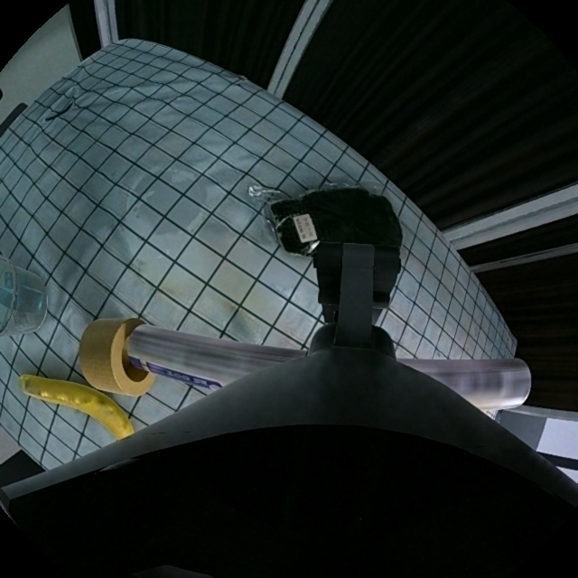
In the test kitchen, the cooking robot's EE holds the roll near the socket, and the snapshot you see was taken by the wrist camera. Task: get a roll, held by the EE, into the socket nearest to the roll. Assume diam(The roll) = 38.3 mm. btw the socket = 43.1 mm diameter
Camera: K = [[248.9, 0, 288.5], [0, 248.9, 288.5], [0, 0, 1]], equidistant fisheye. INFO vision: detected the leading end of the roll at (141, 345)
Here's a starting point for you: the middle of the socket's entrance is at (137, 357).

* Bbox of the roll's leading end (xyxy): [126, 324, 154, 366]
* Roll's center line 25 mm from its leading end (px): (162, 351)
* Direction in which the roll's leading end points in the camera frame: [-0.98, -0.07, 0.21]
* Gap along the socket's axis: 3.9 mm
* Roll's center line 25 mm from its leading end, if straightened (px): (164, 346)
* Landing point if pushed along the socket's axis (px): (138, 345)
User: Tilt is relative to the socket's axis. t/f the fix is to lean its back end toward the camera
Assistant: false
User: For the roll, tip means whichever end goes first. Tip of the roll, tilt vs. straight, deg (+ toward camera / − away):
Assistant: -6°
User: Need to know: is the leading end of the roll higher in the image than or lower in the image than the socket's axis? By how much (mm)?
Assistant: 10.1 mm higher
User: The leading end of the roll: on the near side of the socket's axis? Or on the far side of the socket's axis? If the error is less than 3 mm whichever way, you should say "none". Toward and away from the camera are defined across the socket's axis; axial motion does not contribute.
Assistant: none
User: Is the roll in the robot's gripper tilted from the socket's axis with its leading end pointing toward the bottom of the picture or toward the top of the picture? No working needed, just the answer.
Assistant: Up
